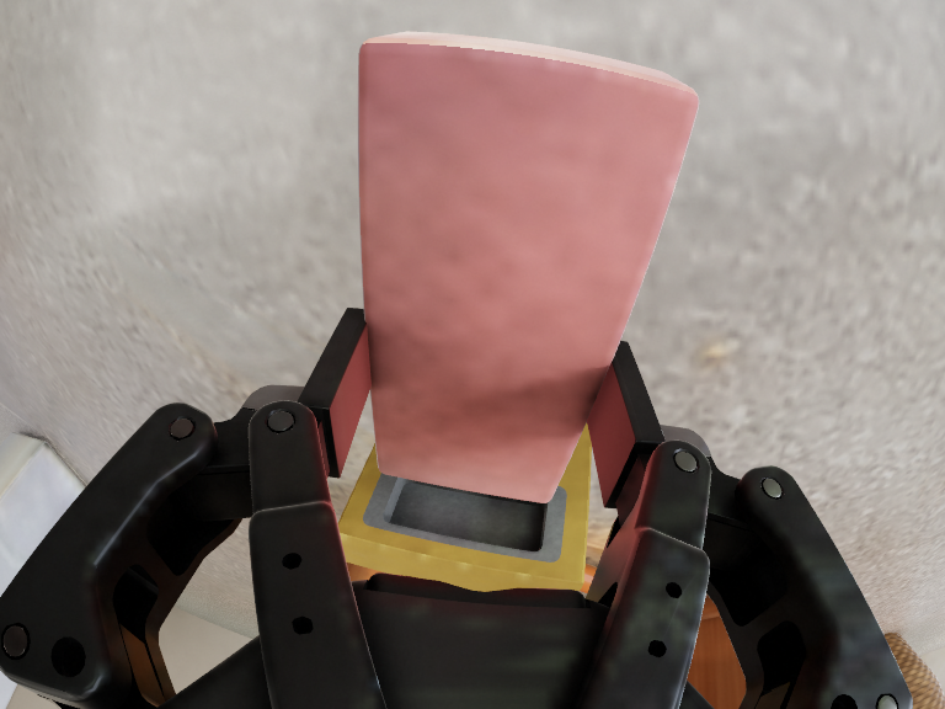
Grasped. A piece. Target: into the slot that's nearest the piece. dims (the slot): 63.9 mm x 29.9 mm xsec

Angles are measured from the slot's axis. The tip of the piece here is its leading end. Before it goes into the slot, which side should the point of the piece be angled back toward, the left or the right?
It should be angled back toward the right.
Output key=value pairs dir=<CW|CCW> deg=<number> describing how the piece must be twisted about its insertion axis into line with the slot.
dir=CW deg=3
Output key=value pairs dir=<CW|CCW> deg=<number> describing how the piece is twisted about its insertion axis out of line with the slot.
dir=CCW deg=3
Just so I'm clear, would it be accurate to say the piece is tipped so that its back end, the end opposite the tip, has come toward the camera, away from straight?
Yes
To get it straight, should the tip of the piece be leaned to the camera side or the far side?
Lean it 5° to the camera side.
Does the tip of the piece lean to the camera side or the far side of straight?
It leans to the far side, by 5°.
